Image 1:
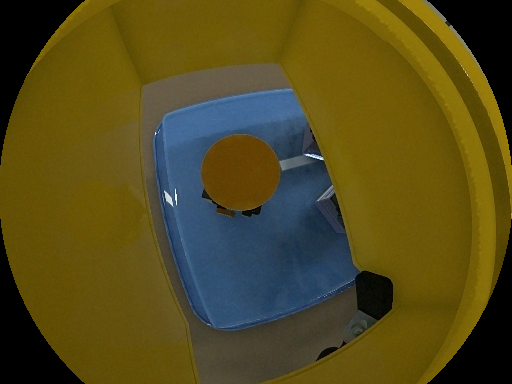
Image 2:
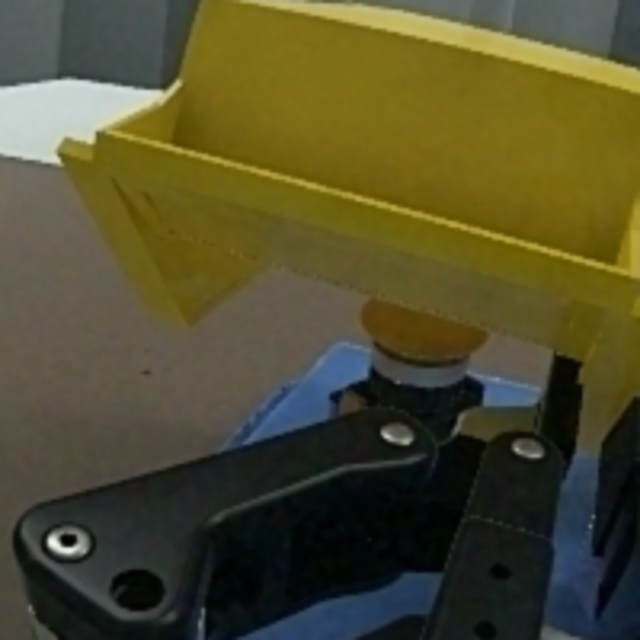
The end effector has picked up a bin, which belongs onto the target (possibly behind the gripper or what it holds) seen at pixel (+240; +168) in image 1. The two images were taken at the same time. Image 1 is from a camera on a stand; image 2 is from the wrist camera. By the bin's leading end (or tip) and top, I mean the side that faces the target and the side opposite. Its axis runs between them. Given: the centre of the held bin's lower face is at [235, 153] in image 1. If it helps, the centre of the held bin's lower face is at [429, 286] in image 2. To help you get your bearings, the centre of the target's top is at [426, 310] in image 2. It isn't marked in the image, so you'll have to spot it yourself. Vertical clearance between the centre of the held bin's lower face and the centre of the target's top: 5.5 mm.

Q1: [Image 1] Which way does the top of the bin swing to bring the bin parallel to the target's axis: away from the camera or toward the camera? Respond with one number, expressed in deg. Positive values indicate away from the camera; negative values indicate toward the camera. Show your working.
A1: If it were straight, the bin would be seen about 22° from end-on
It's seen about 23° from end-on
Its top leans 23 - 22 = 1° away from the camera, so its leading end points toward the camera
So: -1
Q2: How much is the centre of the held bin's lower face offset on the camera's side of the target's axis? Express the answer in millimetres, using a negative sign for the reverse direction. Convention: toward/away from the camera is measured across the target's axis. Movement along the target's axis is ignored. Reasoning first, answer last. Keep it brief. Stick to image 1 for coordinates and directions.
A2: Image 1: leading end at [235, 153], target at [240, 168]
Image 2: leading end at [429, 286], target at [426, 310]
Let g be the gap along the axis, d the offset away from image 1's camera, and s the offset to the right in image 1
s ≈ -2.7 mm
In image 1 it looks 6.8 mm out along the axis: 0.3 g + 0.95 d + 0.05 s = 6.8
In image 2 it looks 7.5 mm out along the axis: 0.93 g + 0.34 d - 0.16 s = 7.5
Solving: g = 5.6 mm, d = 5.5 mm
So: -5.5
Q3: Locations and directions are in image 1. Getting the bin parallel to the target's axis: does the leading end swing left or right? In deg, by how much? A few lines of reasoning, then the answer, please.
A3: Leading end at [235, 153]
50 mm back along its center line: [251, 63]
If it were straight, that would be at [234, 64]
The difference has a component of 17.0 px right
At about 4.8 px/mm, that's 17.0 / 4.8 = 3.5 mm
Its top leans asin(3.5 / 50) = 4° that way, so its leading end points left
So: 4° right
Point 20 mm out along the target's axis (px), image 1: [241, 151]
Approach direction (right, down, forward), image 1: [-0.10, 0.17, 0.98]
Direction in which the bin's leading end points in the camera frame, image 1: [-0.17, 0.18, 0.97]
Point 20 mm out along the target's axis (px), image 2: [435, 247]
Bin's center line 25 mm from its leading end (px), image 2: [447, 209]
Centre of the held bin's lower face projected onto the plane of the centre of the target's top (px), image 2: [427, 302]
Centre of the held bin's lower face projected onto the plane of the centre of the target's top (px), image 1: [235, 157]
